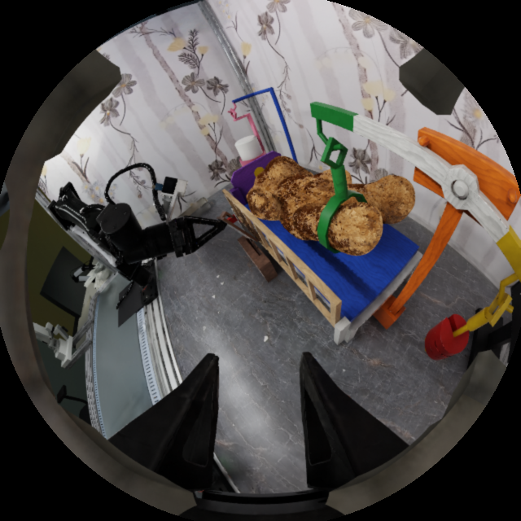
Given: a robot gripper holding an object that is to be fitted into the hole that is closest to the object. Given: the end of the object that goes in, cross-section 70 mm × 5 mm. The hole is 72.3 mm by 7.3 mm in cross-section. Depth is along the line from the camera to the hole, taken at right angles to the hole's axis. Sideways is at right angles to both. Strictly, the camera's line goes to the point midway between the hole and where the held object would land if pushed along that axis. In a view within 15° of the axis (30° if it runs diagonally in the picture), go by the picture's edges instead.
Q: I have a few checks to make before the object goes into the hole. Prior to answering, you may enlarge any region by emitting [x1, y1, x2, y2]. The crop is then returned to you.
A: [190, 180, 290, 280]
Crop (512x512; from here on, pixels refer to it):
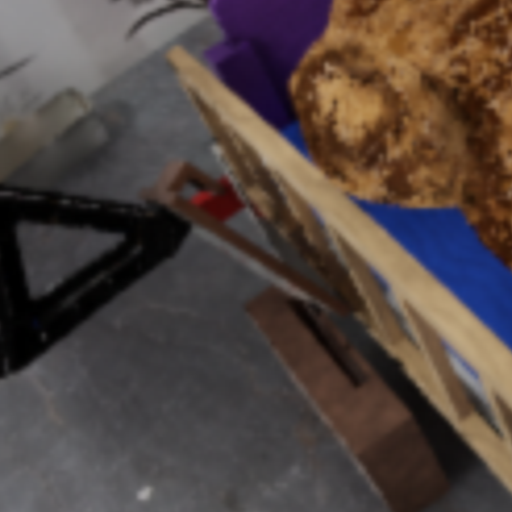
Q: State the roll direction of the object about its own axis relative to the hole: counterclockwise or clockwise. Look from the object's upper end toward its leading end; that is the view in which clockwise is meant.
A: counterclockwise
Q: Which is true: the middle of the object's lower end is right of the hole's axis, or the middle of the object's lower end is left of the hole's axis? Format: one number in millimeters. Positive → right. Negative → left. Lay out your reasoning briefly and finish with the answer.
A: Leading end at [317, 300], hole at [325, 338]
Gap along the axis ≈ 26.5 mm
Pushed straight in, it lands at [339, 338]
Its miss has a component of 11.8 px right
Scale that way ≈ 2.24 px/mm
Offset = 11.8 / 2.24 = 5.3 mm
Final answer: +5.3
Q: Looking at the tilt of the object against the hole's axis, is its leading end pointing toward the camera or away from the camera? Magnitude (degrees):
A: toward, 17°
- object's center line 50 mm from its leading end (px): [222, 238]
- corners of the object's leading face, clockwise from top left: [293, 284], [352, 307], [345, 318], [287, 293]
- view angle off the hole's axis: 47°
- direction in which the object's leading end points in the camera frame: [0.75, 0.46, 0.47]
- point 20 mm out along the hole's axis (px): [308, 309]
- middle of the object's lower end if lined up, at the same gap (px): [302, 299]
